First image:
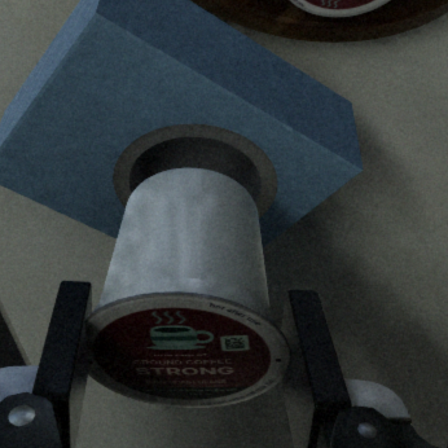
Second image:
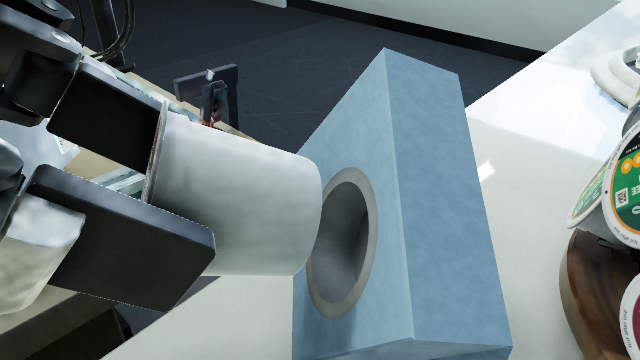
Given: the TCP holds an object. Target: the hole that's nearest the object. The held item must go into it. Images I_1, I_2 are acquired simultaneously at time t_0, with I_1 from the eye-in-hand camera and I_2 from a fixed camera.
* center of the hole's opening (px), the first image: (194, 185)
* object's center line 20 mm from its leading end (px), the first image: (187, 270)
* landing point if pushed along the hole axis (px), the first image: (195, 170)
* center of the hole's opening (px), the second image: (336, 241)
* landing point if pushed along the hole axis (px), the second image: (344, 225)
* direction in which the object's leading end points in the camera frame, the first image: [0.06, -0.69, 0.72]
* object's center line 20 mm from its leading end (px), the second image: (234, 206)
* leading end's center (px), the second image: (298, 217)
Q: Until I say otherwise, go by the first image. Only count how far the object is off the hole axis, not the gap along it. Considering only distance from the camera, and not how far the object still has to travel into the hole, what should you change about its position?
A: Move it farther from the camera
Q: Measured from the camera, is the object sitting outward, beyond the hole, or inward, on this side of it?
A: Inward
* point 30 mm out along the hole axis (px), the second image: (247, 227)
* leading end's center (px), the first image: (192, 210)
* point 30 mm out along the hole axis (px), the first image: (188, 267)
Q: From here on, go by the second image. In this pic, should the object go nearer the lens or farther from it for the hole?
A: Farther
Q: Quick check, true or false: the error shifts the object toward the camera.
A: True
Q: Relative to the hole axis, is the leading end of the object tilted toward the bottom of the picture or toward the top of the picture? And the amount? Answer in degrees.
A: 0°
